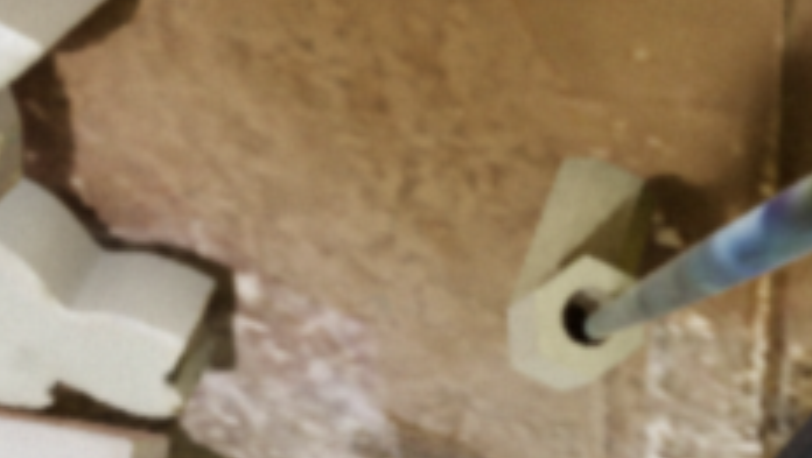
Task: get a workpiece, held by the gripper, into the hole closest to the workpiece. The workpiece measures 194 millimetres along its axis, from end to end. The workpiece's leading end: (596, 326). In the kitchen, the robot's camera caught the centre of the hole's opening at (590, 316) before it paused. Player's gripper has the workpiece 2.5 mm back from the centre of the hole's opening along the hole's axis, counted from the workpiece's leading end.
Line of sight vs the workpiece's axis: 15.6 degrees
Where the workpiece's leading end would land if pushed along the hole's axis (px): (593, 327)
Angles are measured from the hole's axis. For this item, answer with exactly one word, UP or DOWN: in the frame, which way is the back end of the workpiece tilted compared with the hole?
UP
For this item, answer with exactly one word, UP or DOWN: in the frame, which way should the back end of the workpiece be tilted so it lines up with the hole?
DOWN
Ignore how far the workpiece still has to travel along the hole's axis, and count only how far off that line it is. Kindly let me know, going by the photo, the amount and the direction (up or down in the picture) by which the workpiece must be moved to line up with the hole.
Up, 1.5 mm
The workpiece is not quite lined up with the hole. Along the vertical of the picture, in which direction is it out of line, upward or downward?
Downward
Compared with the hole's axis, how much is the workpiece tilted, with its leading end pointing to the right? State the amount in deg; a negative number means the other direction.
-4.7
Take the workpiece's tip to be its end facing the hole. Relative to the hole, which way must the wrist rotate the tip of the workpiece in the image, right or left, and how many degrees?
Right, 4.7 degrees
